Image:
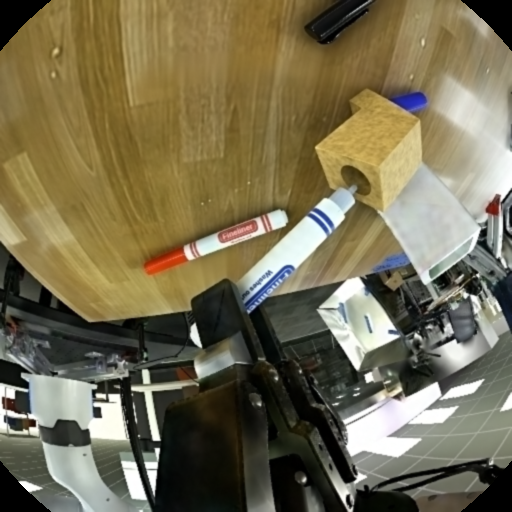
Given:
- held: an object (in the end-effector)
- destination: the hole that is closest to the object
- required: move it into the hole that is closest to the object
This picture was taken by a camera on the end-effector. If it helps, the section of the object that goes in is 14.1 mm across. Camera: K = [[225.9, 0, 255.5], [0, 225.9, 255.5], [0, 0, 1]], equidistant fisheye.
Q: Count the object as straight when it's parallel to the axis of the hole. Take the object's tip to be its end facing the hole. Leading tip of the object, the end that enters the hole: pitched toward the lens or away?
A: Toward the lens
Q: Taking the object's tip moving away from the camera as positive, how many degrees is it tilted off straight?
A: -4°
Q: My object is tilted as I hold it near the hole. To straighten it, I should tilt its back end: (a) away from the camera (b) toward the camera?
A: b
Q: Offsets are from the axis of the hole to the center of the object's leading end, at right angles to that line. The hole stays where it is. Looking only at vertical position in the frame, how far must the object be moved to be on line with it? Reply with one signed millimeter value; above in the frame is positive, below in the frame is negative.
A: +2 mm
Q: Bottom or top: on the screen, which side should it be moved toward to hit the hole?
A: top
